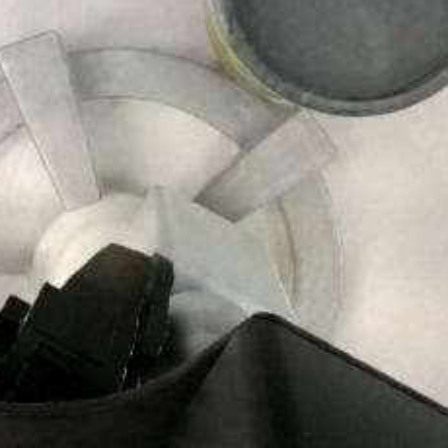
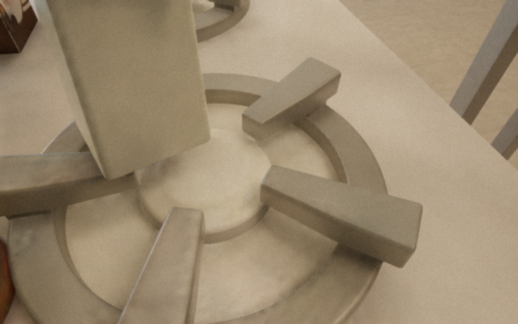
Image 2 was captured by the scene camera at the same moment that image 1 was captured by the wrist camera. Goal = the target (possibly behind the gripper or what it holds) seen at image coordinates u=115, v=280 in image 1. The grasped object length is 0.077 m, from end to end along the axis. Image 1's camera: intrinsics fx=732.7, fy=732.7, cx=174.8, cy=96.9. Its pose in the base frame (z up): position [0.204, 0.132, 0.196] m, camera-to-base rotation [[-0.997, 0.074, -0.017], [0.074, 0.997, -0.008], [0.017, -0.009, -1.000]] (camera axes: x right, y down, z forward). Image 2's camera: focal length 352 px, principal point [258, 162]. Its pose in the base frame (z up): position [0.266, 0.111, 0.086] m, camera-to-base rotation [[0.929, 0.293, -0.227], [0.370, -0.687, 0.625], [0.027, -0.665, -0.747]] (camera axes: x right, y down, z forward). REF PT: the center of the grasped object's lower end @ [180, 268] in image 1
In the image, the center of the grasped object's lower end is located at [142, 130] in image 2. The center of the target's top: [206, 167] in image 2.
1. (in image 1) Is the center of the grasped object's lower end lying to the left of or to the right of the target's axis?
Right

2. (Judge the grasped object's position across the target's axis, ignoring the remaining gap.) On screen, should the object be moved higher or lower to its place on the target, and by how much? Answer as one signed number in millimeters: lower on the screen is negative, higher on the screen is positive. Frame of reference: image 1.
-7.0 mm

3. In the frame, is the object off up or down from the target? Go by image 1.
up

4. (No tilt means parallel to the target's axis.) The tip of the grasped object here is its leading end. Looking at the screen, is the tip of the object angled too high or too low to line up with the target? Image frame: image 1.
Too high

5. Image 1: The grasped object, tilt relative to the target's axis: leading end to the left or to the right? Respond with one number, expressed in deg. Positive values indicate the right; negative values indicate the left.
-2

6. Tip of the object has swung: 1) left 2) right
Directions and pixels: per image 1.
1
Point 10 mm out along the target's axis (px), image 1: [112, 289]
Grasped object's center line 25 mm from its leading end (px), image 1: [186, 301]
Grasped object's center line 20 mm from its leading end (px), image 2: [128, 74]
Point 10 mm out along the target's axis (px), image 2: [203, 148]
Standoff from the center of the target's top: 16.2 mm
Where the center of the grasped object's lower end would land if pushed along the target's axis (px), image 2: [152, 163]
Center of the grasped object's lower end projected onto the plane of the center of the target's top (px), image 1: [179, 255]

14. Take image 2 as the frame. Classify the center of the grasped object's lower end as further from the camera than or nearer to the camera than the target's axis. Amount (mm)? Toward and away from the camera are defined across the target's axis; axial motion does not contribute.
7.1 mm further

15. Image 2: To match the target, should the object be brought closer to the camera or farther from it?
Closer
